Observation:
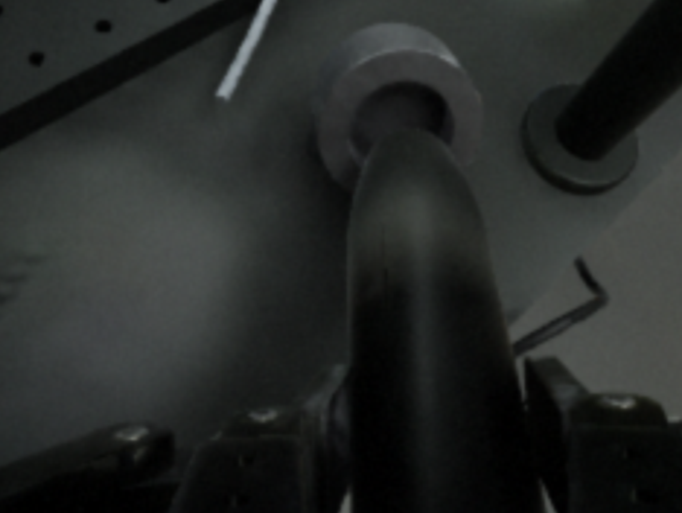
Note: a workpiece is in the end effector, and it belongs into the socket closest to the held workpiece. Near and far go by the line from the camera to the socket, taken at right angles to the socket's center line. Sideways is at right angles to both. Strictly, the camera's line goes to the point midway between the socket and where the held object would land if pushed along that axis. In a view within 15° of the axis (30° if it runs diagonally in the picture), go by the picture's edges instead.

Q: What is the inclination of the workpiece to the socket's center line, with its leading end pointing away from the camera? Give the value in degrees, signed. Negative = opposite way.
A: -13
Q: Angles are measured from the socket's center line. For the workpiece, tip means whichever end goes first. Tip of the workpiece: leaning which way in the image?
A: Right
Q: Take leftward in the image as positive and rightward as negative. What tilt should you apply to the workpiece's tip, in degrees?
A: 10°
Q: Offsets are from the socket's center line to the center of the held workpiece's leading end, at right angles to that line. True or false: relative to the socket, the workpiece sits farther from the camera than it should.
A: True
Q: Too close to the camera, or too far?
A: Too far.
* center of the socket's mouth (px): (401, 134)
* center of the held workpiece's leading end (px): (407, 157)
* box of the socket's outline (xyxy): [347, 81, 453, 181]
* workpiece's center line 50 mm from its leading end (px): (422, 289)
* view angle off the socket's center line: 27°
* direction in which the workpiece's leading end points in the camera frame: [-0.04, -0.79, 0.61]
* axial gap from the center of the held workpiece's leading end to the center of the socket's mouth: 0.5 cm
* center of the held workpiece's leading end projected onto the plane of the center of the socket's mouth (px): (404, 150)
